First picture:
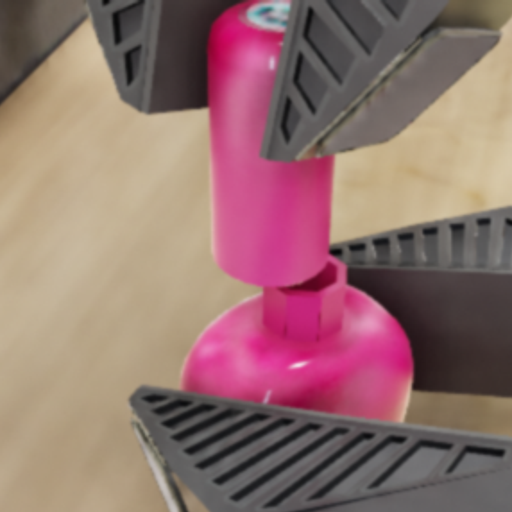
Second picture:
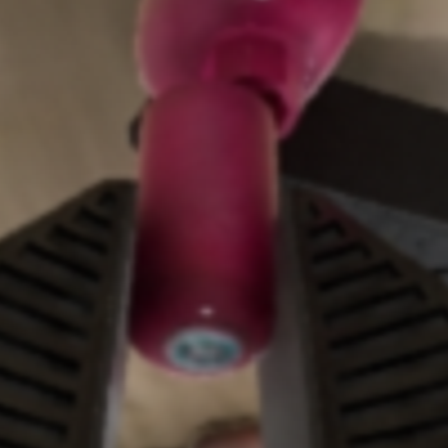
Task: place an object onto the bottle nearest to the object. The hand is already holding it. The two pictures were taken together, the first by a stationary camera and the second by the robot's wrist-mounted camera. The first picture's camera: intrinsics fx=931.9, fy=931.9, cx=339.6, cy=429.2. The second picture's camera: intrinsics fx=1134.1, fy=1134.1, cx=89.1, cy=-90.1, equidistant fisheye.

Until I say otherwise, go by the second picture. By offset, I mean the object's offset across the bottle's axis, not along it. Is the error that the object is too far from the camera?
Yes
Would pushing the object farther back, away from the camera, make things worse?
Yes
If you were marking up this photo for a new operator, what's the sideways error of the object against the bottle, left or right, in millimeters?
Left, 5.8 mm
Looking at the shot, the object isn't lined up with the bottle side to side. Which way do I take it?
Right
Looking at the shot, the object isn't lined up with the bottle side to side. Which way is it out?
Left
